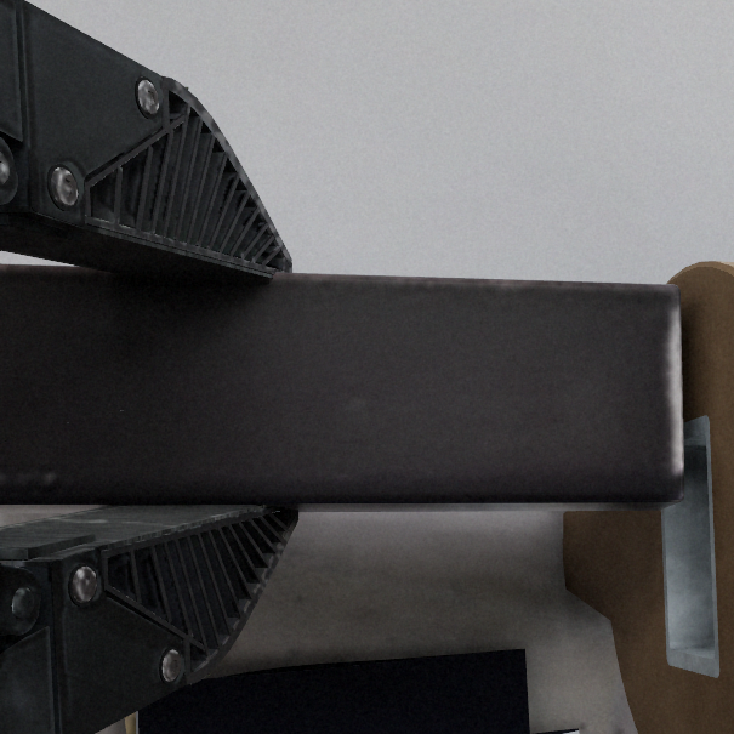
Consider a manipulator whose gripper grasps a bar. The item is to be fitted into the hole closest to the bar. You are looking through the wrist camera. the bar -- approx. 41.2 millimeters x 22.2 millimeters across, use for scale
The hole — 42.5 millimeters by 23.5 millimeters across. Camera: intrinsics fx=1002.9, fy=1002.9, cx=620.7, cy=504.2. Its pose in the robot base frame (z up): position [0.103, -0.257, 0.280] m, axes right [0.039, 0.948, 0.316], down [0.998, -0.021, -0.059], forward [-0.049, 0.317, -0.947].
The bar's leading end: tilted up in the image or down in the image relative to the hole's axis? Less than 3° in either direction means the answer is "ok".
ok
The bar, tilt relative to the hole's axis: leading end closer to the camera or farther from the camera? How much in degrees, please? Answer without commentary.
10° closer
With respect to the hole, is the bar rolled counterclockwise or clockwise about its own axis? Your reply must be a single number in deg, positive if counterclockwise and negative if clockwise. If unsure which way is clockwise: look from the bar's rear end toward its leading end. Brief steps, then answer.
Across its leading end, its midline runs from [669, 299] to [674, 506]
Matched to the hole, that would run from [670, 298] to [673, 507]
So it's rolled about 2° counterclockwise
=> 2
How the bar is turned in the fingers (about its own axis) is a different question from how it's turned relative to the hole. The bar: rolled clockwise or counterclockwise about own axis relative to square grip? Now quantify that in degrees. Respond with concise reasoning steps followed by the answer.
Across its leading end, its midline runs from [669, 299] to [674, 506]
Square in the fingers, that would run from [673, 295] to [669, 506]
So it's rolled about 11° counterclockwise
=> 11° counterclockwise
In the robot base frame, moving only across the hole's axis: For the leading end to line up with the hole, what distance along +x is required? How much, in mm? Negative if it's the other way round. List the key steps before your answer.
Move down in the image ≈ 28.6 mm, along [1.00, 0.00, -0.08]
Move farther from the camera ≈ 0.2 mm, along [-0.08, 0.00, -1.00]
x: 28.6 × 1.0 + 0.2 × -0.08 = 28.6 mm
=> 28.6
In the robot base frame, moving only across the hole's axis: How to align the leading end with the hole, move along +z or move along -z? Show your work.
Move down in the image ≈ 28.6 mm, along [1.00, 0.00, -0.08]
Move farther from the camera ≈ 0.2 mm, along [-0.08, 0.00, -1.00]
z: 28.6 × -0.08 + 0.2 × -1.0 = -2.5 mm
=> -z
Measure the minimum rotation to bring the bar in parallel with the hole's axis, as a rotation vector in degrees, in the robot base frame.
[-10, 0, 2]
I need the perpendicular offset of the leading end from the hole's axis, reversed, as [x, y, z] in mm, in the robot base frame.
[28.4, 0.0, -2.6]
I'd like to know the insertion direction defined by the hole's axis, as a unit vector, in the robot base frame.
[0.00, 1.00, 0.00]
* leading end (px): [671, 402]
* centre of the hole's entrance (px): [686, 546]
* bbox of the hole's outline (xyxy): [661, 433, 715, 659]
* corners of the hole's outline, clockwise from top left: [661, 446], [705, 433], [715, 659], [669, 649]
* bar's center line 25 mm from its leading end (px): [544, 400]
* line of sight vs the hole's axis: 68°
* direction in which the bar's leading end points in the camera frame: [0.99, 0.00, 0.15]
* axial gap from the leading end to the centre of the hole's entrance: 2.9 mm
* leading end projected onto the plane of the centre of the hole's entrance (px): [685, 402]
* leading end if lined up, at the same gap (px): [673, 547]
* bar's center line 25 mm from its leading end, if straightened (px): [548, 400]
